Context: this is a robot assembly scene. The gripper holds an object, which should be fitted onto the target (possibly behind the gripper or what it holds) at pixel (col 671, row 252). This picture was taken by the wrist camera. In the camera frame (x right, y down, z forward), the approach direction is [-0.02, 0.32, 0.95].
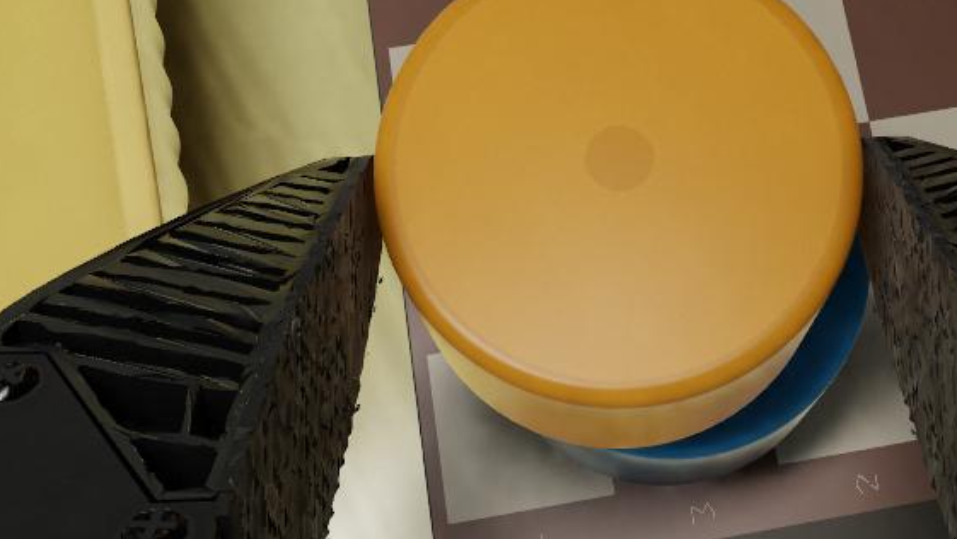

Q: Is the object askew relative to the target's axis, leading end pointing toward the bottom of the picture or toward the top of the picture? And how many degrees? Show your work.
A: Leading end at (618, 243)
30 mm back along its center line: (619, 176)
If it were straight, that would be at (620, 177)
The difference has a component of 0.9 px toward the top of the picture
At about 8.4 px/mm, that's 0.9 / 8.4 = 0.1 mm
Its tail end leans asin(0.1 / 30) = 0° that way
Answer: 0°
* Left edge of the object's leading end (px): (413, 242)
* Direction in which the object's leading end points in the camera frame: [-0.02, 0.32, 0.95]
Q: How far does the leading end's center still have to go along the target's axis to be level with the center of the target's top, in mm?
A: Unclear when looking along the axis: about 0 to 22 mm. A side view would settle it.
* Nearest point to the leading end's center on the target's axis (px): (672, 245)
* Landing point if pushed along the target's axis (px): (618, 251)
